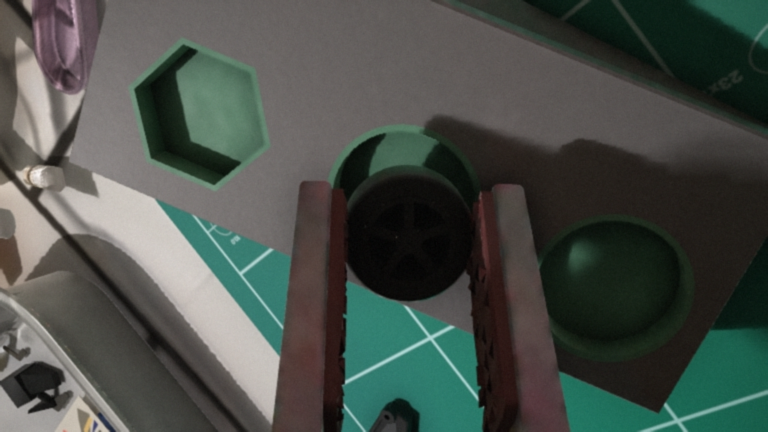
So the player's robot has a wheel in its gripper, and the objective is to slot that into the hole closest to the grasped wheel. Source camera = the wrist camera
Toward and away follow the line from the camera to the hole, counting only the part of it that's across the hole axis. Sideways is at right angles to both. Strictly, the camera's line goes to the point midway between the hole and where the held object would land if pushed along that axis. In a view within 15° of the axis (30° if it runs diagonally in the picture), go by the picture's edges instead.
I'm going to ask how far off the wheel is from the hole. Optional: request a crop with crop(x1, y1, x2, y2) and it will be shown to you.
crop(200, 40, 530, 370)
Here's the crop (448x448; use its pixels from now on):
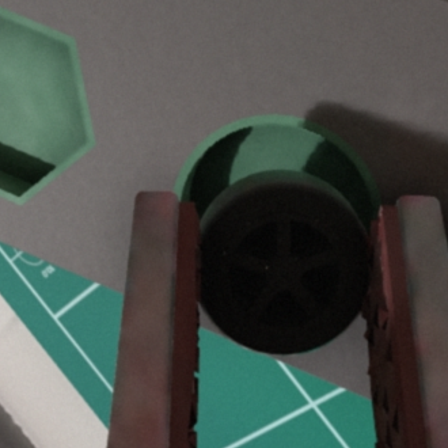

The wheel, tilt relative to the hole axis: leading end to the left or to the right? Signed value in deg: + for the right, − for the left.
-9

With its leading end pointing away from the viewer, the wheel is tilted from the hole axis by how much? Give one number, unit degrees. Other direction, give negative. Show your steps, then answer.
Leading end at (279, 251)
10 mm back along its center line: (283, 271)
If it were straight, that would be at (269, 274)
The difference has a component of 8.7 px toward the viewer
At about 6.99 px/mm, that's 8.7 / 6.99 = 1.2 mm
Its back end leans asin(1.2 / 10) = 7° that way, so its leading end points away from the viewer
=> +7

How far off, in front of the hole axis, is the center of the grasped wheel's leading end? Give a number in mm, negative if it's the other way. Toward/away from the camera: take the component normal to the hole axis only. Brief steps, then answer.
Leading end at (279, 251), hole at (275, 220)
Gap along the axis ≈ 4.7 mm
Pushed straight in, it lands at (283, 242)
Its miss has a component of 15.9 px away from the viewer
Scale that way ≈ 6.45 px/mm
Offset = 15.9 / 6.45 = 2.5 mm
=> -2.5
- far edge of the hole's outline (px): (237, 303)
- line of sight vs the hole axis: 18°
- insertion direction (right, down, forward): [0.16, -0.30, 0.94]
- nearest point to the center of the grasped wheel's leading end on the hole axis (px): (270, 229)
